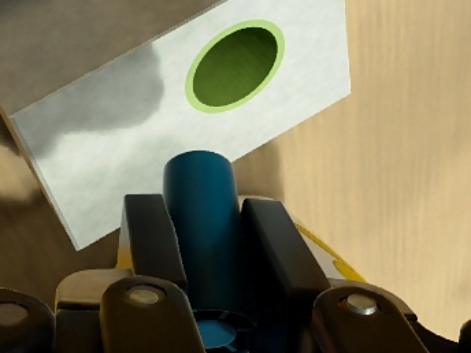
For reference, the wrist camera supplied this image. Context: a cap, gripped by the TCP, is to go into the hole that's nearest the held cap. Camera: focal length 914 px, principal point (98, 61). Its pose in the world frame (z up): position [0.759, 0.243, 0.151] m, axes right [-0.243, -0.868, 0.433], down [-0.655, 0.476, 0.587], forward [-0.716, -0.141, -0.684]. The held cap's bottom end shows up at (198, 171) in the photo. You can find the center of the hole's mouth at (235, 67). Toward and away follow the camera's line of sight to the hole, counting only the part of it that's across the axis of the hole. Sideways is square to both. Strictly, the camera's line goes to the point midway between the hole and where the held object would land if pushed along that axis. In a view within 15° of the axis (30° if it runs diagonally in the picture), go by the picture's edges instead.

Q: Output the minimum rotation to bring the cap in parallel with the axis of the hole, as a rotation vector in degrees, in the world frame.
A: [27, -4, 0]

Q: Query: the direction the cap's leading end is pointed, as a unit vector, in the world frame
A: [-0.06, -0.46, -0.89]

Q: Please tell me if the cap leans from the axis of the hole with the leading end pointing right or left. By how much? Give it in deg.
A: 25 degrees right

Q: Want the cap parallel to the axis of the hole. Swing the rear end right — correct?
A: Yes

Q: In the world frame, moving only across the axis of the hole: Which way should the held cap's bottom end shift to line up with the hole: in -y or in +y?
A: -y

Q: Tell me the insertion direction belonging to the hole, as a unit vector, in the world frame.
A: [0.00, 0.00, -1.00]
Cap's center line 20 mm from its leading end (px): (203, 258)
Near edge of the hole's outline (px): (217, 42)
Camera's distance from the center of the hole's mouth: 19.5 cm
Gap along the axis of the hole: 17.1 mm
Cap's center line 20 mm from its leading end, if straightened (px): (254, 245)
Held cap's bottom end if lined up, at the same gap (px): (282, 119)
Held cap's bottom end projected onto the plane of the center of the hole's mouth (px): (156, 116)
